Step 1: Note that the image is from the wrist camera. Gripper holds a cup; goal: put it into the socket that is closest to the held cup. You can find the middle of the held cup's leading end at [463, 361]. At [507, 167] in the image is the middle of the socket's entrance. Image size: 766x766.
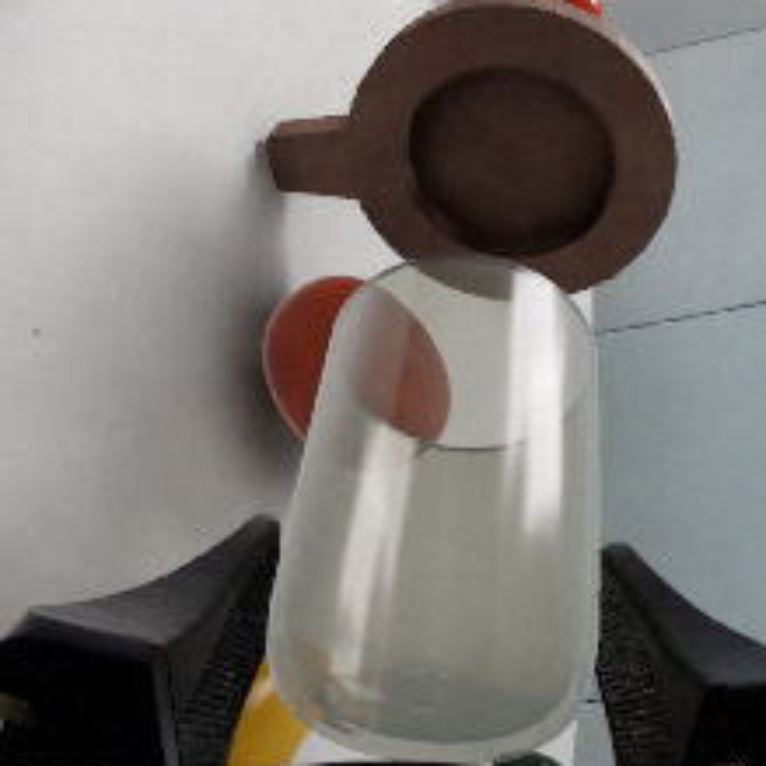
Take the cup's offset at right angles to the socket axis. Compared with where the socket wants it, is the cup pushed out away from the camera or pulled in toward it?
Pushed out

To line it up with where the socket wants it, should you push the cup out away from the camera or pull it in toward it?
Pull in

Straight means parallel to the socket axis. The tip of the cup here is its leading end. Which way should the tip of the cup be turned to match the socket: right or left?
Right

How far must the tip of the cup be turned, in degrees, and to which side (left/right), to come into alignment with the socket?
6 degrees, right

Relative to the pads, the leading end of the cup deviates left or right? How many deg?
Right, 2°

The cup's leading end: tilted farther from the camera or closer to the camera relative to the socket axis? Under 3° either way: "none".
none
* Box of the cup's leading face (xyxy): [332, 251, 597, 450]
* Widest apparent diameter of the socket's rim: 217 px
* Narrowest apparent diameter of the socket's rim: 189 px
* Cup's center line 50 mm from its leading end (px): [447, 516]
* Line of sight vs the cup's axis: 42°
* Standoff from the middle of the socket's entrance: 76.1 mm
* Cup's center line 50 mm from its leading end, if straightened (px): [421, 514]
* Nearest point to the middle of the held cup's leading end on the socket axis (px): [466, 315]
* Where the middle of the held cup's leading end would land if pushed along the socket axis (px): [503, 208]
